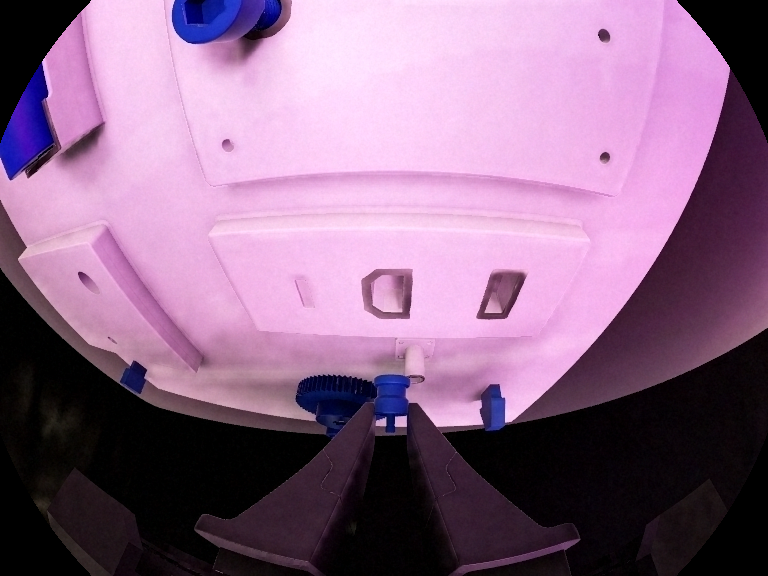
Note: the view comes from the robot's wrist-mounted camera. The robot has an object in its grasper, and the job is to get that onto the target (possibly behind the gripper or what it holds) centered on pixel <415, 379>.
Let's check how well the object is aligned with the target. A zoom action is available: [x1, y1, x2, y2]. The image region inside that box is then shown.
[340, 350, 440, 450]
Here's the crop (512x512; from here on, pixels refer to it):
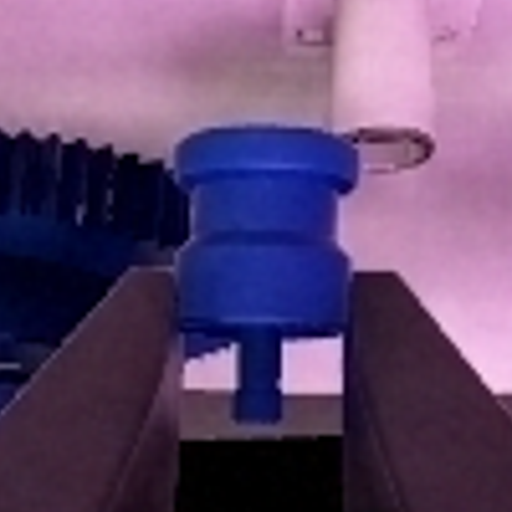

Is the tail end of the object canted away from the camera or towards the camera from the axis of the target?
Away

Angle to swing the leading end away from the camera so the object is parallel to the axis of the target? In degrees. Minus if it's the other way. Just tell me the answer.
10

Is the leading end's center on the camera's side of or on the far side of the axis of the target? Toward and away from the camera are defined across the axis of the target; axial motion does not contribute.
Camera's side

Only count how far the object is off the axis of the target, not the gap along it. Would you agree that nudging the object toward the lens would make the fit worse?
Yes

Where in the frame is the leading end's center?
[266, 145]

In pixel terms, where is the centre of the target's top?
[384, 153]

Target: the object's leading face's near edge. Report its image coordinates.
[263, 121]

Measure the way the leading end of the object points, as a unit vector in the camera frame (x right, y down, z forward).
[0.04, -0.84, 0.54]

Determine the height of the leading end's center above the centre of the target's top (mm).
2 mm

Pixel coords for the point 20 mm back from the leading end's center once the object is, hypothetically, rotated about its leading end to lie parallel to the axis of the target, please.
[258, 387]

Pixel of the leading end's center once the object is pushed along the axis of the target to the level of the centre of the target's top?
[267, 121]
